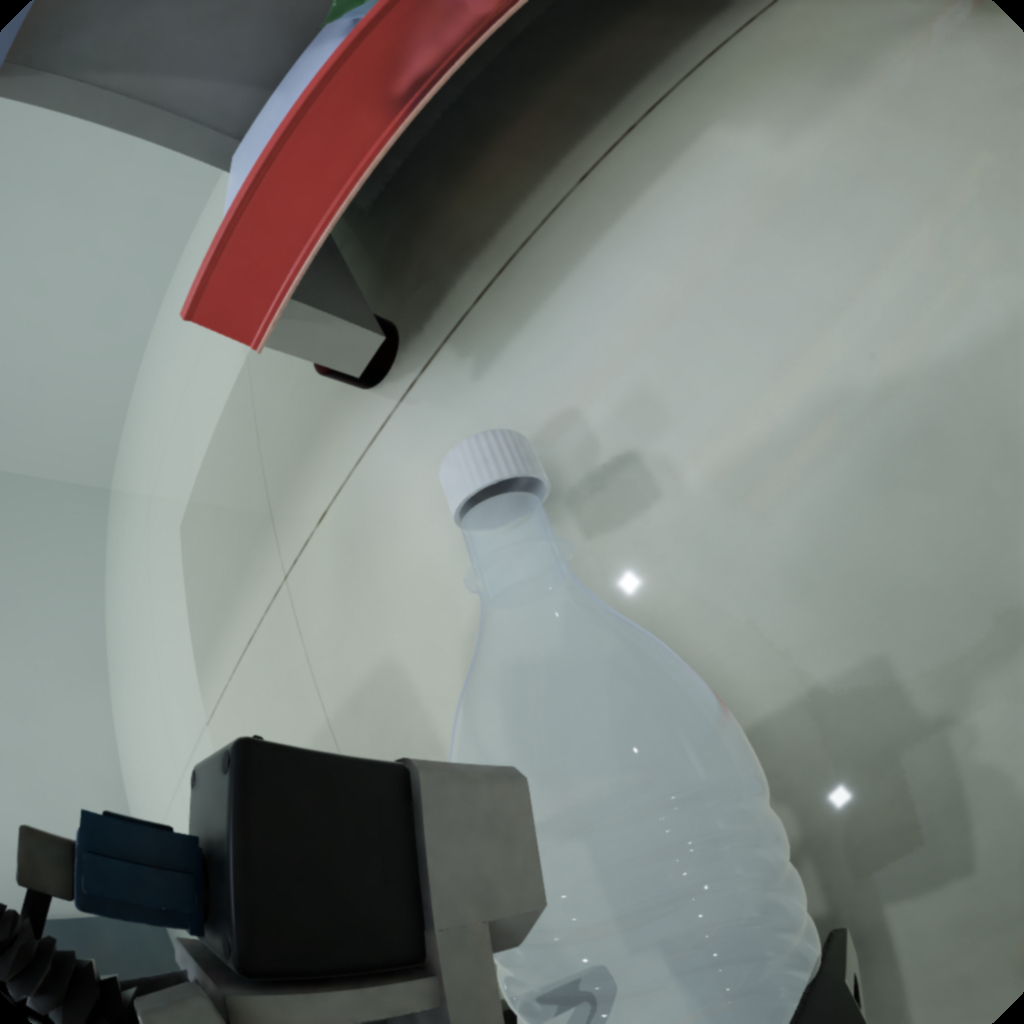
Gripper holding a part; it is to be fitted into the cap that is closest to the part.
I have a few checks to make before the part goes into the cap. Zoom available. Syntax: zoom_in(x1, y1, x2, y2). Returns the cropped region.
zoom_in(270, 400, 770, 900)
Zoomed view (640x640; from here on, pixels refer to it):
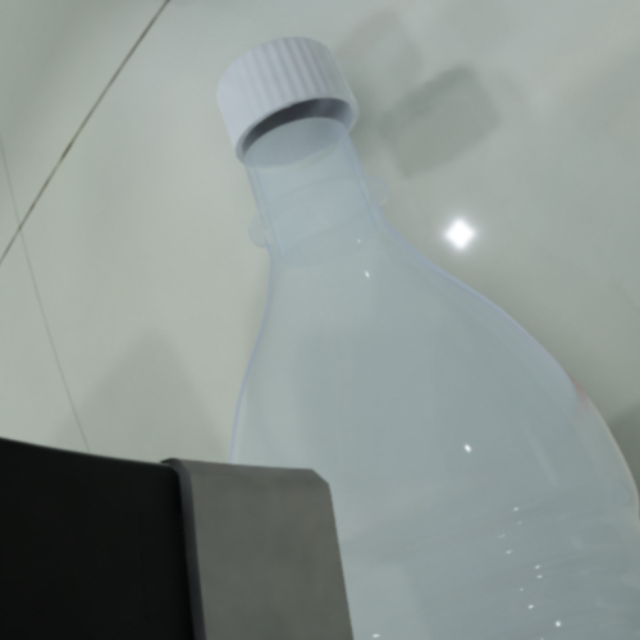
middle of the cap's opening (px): x=298, y=133
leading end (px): x=296, y=149
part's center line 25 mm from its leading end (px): x=330, y=246
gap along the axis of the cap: 1.9 mm
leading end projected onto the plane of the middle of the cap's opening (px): x=293, y=142
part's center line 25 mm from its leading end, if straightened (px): x=335, y=246
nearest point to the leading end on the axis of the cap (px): x=301, y=140
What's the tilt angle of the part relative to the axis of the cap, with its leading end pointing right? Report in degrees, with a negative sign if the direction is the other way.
2
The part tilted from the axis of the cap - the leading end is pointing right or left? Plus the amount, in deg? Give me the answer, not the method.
2 degrees right
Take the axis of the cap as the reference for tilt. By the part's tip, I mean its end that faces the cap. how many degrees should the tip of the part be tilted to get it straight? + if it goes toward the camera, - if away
+3°
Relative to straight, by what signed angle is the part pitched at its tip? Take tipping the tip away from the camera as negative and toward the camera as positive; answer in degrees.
-3°
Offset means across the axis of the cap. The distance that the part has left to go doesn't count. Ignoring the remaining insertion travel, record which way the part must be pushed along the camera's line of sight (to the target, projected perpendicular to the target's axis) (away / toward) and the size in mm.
Toward, 3.4 mm
